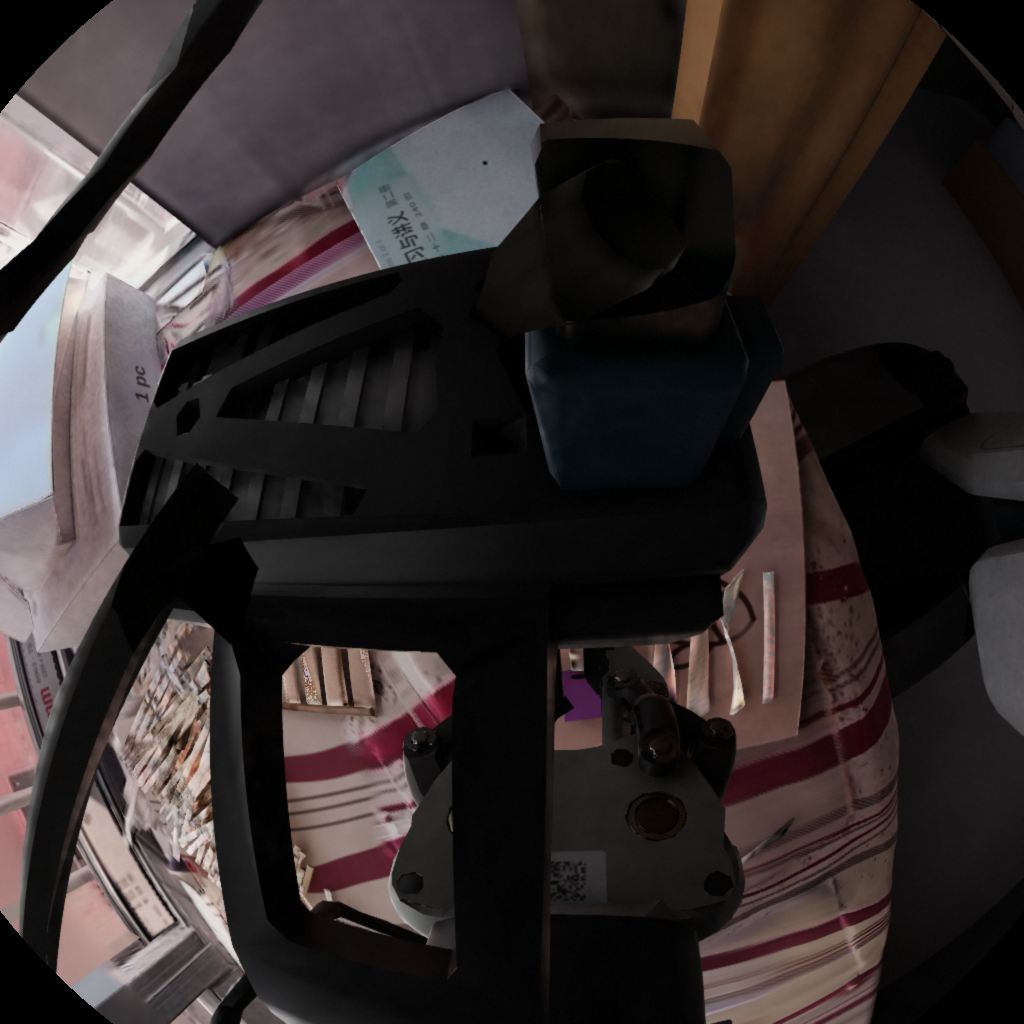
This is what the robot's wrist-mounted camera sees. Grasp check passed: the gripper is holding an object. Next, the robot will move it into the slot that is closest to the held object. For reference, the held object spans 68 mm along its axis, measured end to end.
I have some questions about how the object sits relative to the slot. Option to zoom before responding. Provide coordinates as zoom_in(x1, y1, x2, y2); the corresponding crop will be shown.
zoom_in(540, 600, 640, 700)
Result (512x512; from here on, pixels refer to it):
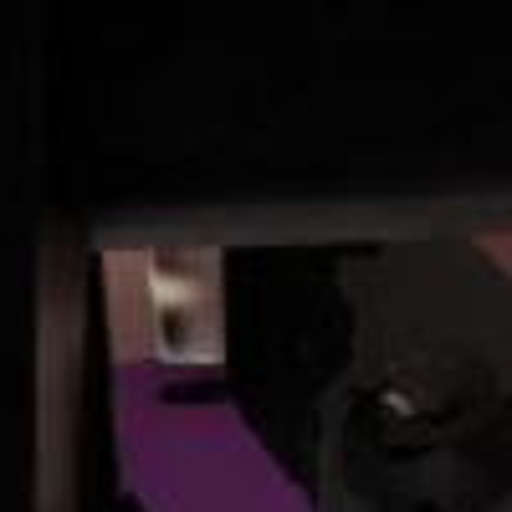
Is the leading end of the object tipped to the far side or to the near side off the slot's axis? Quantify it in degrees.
Far side, 23°
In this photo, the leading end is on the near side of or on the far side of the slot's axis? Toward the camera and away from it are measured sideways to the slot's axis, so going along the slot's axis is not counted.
Far side
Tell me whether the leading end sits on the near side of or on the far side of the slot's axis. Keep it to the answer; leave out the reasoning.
Far side
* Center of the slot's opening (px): [210, 391]
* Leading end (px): [207, 353]
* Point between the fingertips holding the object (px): [188, 110]
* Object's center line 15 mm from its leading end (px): [202, 269]
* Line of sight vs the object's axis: 29°
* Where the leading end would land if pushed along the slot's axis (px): [208, 373]
